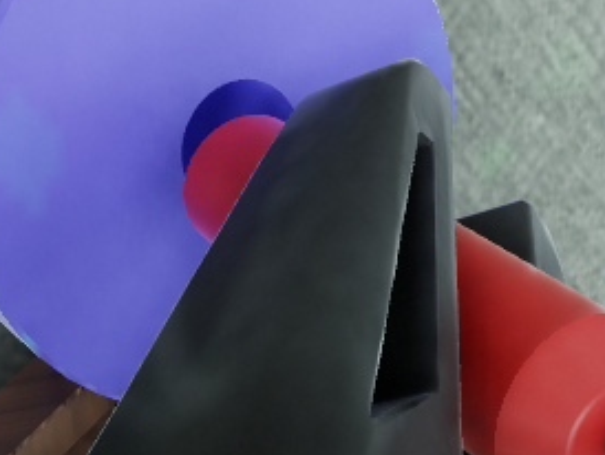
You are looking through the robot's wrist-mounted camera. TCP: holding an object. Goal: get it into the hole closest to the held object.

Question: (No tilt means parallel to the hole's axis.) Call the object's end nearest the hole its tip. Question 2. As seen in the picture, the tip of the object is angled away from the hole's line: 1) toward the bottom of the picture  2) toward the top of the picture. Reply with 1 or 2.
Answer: 2
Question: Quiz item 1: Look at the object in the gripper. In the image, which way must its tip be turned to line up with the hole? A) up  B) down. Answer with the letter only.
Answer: B
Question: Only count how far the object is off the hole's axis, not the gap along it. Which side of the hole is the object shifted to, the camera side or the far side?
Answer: The camera side, 4.2 mm.
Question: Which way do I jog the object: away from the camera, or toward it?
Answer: away
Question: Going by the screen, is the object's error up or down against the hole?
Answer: The error is down on the screen.
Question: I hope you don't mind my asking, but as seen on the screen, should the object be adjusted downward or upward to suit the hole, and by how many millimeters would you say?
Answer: Upward, 2.3 mm
